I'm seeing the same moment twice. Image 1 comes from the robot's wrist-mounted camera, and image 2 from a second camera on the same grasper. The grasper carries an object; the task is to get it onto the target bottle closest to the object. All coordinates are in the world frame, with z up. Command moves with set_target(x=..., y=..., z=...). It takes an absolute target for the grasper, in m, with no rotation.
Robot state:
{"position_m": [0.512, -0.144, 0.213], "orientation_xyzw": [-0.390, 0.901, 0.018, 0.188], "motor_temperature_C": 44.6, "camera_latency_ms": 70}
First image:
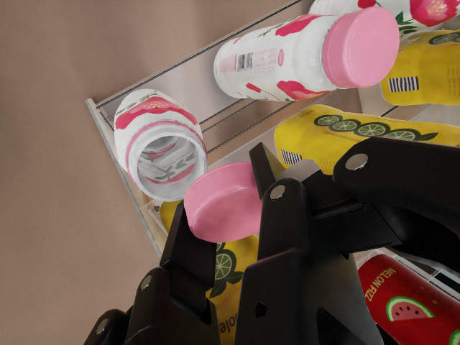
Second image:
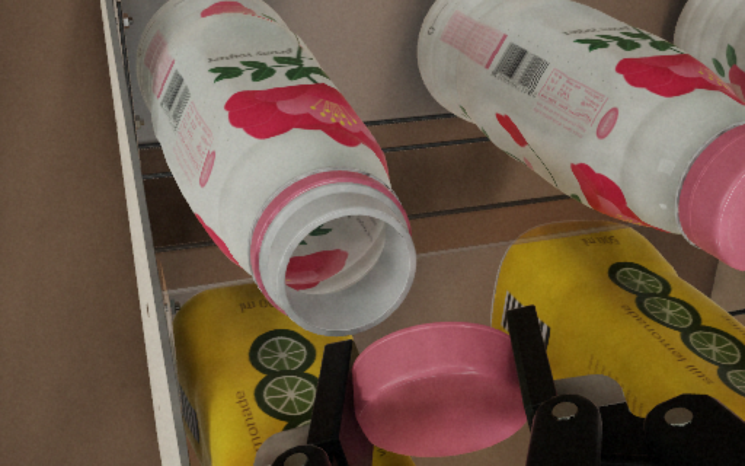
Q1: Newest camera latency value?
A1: 70 ms
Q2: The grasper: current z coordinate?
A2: 0.213
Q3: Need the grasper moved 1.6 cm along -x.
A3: set_target(x=0.496, y=-0.144, z=0.213)
